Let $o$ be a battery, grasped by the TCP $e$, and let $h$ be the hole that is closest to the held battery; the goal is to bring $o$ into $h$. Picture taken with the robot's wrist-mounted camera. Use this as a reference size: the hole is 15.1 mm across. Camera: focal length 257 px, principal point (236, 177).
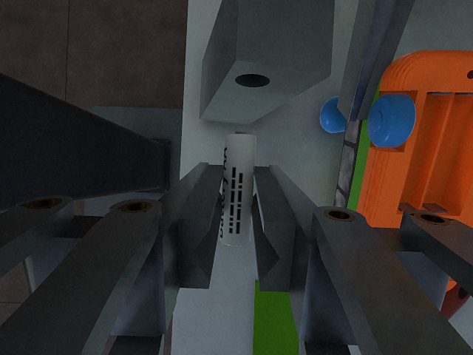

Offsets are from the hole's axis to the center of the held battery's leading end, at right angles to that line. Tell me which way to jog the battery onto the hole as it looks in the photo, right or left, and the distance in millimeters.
Right, 3.8 millimeters
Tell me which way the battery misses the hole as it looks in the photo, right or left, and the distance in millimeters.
Left, 3.8 millimeters
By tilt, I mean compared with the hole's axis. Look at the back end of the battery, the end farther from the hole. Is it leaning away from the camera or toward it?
Away
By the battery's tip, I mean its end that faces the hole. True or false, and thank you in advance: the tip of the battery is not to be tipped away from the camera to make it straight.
False
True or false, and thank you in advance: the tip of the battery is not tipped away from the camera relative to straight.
True
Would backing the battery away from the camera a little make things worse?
Yes
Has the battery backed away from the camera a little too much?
Yes
